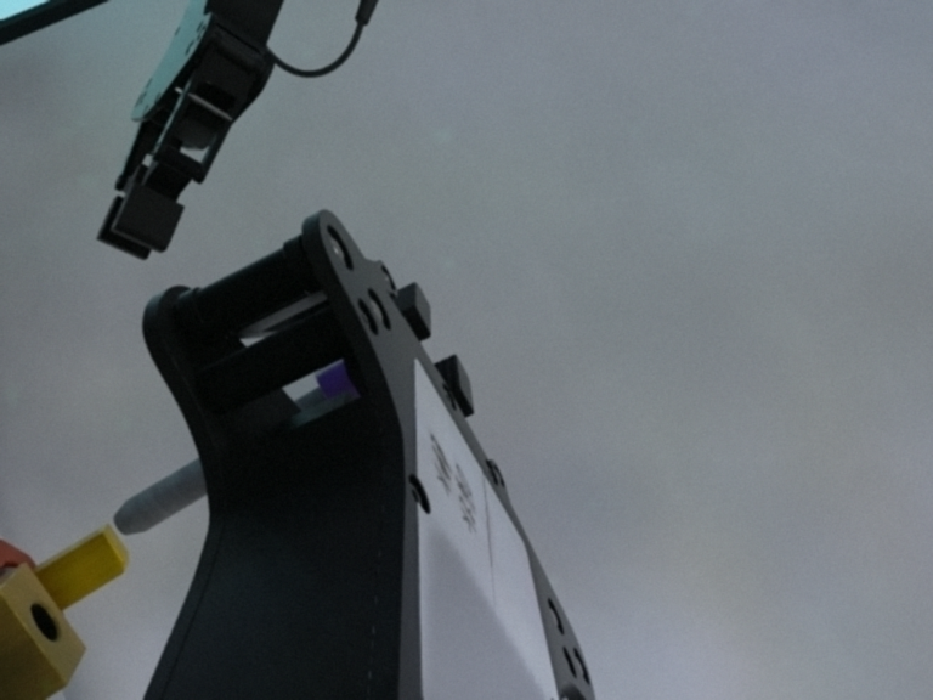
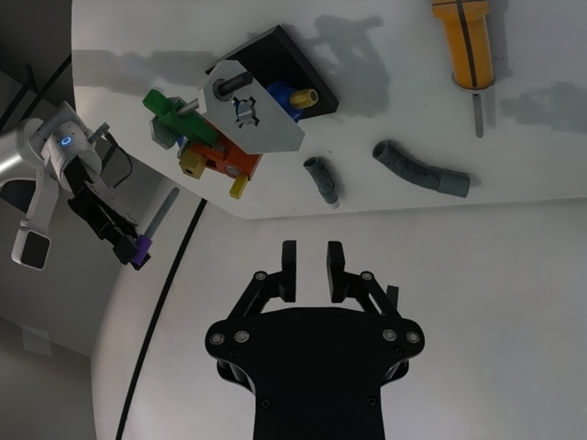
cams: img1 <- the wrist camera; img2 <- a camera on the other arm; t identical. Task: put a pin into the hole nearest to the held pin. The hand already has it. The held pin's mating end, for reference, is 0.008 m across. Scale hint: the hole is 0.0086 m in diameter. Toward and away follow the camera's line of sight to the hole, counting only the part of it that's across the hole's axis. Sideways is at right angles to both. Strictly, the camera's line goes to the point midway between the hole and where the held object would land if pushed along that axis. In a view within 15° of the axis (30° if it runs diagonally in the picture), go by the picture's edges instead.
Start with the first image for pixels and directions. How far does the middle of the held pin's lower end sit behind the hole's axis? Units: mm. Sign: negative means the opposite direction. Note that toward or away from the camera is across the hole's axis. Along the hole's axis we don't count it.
0.0
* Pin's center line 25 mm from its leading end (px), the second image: (162, 211)
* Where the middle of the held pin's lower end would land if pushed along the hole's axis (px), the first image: (22, 584)
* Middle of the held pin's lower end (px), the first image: (119, 525)
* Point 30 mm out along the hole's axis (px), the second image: (174, 199)
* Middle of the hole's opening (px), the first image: (45, 621)
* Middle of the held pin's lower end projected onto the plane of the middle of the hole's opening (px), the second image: (188, 168)
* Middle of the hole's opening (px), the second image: (188, 171)
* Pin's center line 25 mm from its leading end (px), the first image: (222, 464)

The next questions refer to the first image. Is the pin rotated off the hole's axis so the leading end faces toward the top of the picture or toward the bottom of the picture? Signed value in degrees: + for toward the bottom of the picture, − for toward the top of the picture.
-1

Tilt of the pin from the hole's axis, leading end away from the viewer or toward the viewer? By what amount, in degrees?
7 deg away
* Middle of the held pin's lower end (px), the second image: (177, 188)
